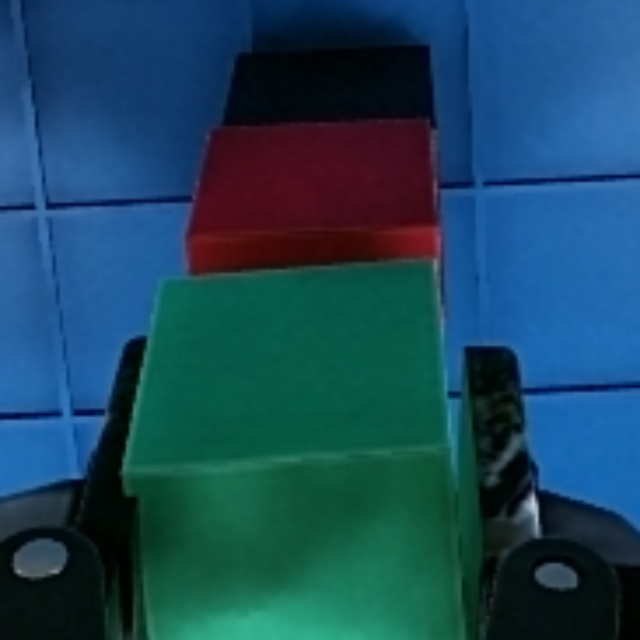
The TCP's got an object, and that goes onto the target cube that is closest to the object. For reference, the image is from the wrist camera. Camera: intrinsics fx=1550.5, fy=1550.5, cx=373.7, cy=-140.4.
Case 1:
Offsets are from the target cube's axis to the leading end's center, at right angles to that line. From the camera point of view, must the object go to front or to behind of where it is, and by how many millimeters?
To behind, 4 mm
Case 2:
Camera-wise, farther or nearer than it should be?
Nearer
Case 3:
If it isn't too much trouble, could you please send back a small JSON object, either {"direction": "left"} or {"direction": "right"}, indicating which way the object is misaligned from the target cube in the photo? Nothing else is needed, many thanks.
{"direction": "left"}
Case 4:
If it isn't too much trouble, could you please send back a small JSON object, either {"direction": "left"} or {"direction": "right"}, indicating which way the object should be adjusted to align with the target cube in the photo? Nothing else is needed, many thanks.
{"direction": "right"}
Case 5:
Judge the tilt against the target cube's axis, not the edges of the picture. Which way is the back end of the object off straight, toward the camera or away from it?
Away from the camera, by 4°.
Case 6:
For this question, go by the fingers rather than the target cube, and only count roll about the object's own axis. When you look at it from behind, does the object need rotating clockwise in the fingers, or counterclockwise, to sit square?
clockwise
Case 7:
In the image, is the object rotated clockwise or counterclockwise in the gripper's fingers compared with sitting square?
counterclockwise
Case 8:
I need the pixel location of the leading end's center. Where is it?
[310, 381]
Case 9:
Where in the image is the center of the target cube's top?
[318, 343]
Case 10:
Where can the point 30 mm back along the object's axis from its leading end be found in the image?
[303, 556]
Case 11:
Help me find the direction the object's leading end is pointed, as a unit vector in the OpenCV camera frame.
[-0.01, -0.33, 0.94]
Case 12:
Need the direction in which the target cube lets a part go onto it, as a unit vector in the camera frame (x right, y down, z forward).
[0.00, -0.27, 0.96]
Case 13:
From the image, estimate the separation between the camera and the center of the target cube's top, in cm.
22.7 cm
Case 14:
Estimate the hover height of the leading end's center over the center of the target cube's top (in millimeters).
15 mm
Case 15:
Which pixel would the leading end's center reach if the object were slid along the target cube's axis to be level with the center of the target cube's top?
[314, 316]
